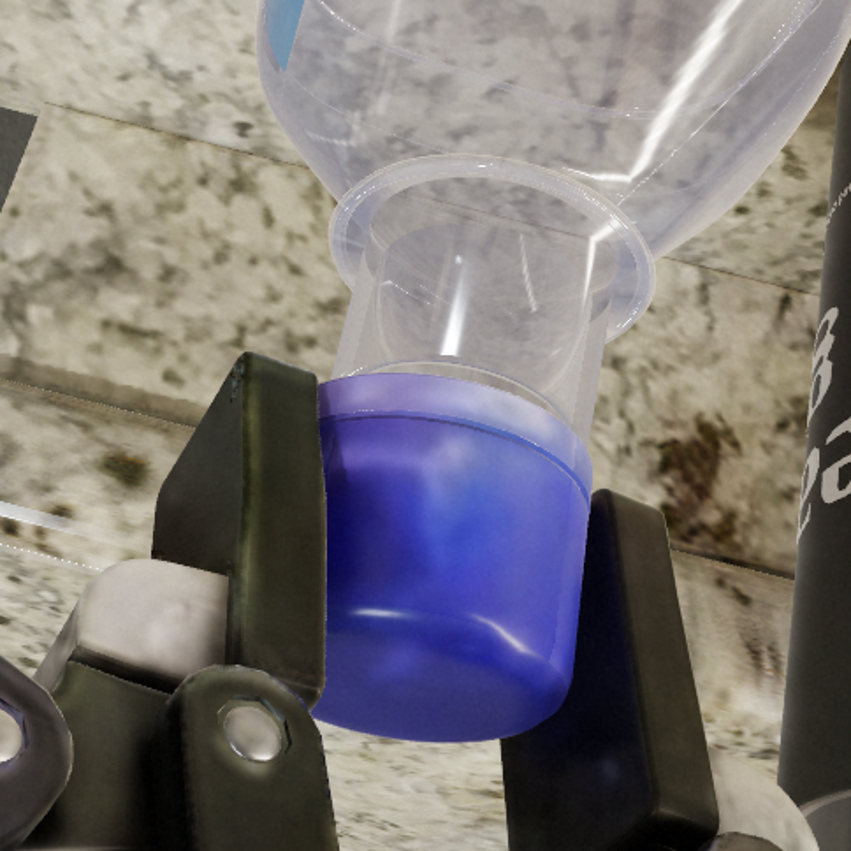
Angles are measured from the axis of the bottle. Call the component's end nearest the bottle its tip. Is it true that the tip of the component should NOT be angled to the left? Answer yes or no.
yes
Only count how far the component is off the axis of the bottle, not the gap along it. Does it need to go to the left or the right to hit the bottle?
right
